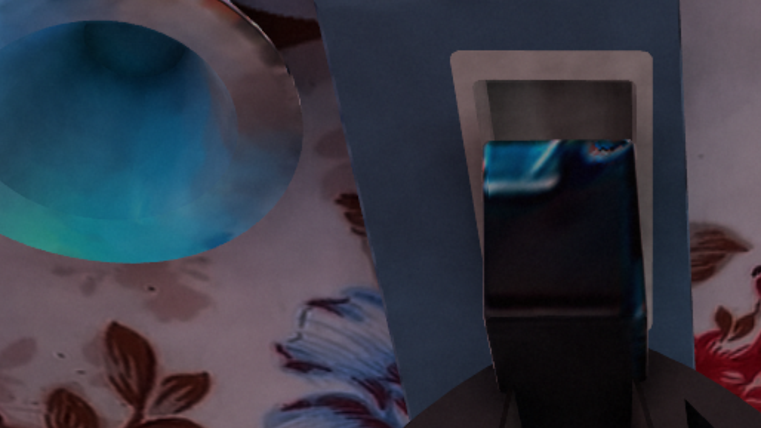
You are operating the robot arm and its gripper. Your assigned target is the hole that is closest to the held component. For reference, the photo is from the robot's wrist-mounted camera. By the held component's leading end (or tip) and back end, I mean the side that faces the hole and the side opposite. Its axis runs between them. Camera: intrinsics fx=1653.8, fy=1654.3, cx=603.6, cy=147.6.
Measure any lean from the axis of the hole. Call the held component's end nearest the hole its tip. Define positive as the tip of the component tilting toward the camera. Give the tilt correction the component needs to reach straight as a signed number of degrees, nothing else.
-9
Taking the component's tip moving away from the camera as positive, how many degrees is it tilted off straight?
-9°
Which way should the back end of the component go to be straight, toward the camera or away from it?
Toward the camera, by 9°.
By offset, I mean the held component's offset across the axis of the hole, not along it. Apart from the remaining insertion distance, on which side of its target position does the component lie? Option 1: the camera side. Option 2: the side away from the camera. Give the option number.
1
